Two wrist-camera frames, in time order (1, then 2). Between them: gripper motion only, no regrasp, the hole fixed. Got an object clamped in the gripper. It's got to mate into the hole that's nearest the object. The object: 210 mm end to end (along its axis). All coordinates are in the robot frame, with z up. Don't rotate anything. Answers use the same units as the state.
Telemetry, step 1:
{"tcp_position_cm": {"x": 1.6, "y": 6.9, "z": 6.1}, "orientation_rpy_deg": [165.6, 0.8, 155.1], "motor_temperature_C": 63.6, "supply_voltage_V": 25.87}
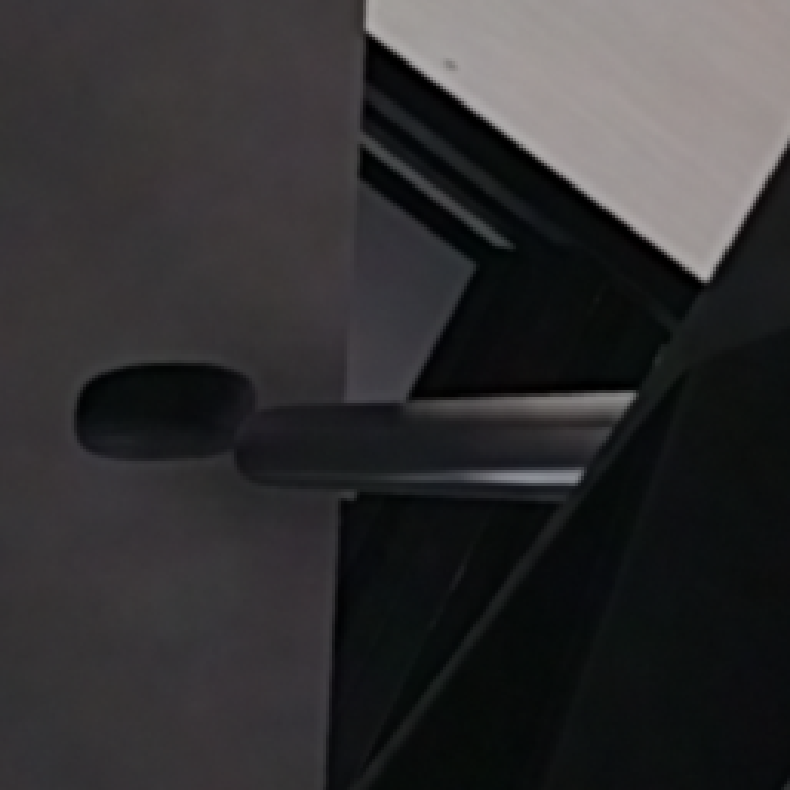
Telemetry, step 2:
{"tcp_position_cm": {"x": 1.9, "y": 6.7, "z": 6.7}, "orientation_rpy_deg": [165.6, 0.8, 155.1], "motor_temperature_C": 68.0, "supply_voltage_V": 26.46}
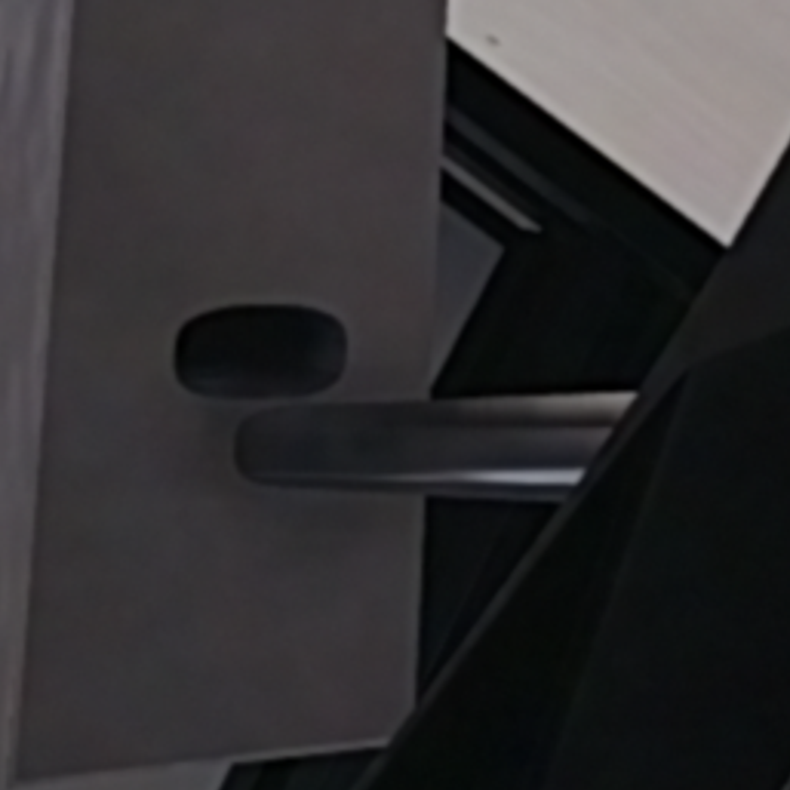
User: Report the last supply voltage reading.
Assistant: 26.46 V
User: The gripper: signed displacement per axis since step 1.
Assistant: {"x": 0.3, "y": -0.2, "z": 0.6}
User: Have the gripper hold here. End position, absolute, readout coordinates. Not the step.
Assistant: {"x": 1.9, "y": 6.7, "z": 6.7}
